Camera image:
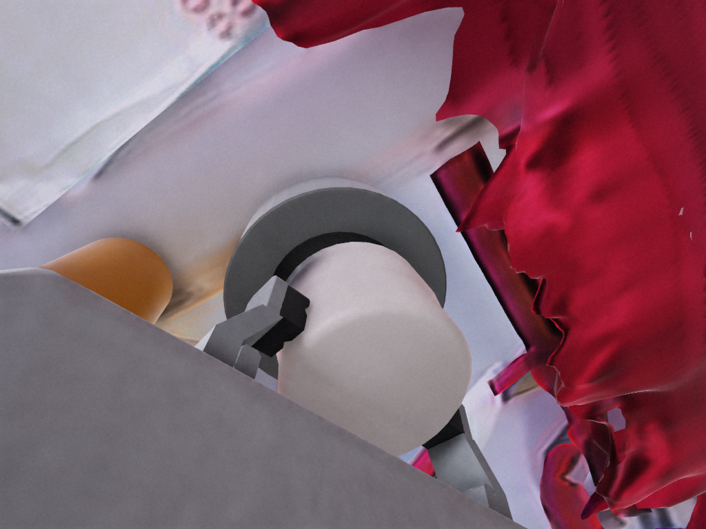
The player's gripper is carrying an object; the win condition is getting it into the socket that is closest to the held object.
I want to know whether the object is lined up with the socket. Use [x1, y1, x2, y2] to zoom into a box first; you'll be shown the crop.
[180, 160, 500, 480]
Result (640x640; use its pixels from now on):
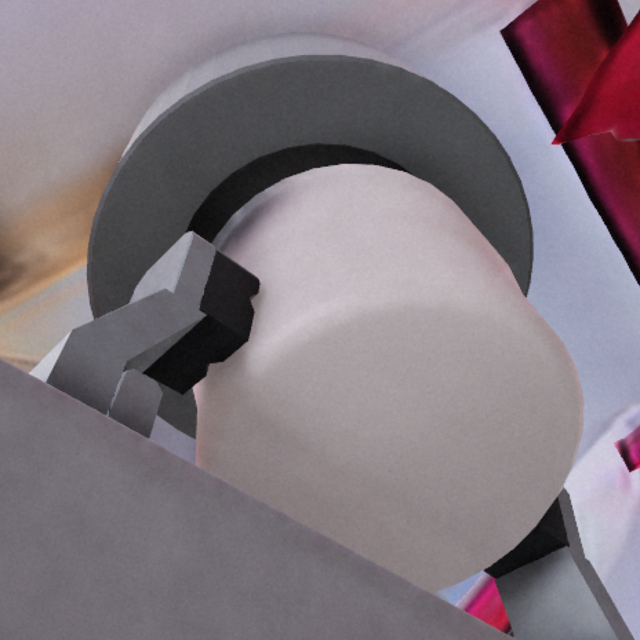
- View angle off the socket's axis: 26°
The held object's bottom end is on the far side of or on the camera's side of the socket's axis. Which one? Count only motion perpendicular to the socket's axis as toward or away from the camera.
Camera's side
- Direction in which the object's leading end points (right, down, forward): [-0.17, -0.37, 0.91]
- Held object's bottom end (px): (346, 306)
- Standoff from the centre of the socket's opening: 19 mm
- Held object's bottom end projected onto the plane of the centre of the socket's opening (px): (335, 272)
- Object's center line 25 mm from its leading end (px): (366, 365)
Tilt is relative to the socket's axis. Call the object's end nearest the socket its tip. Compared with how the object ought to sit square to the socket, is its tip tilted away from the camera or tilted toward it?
Toward it
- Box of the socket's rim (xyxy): [176, 144, 455, 401]
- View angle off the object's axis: 31°
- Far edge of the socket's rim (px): (353, 394)
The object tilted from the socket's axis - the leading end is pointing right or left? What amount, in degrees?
1° left
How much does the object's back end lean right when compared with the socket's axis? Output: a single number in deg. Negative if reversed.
1
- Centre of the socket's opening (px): (320, 280)
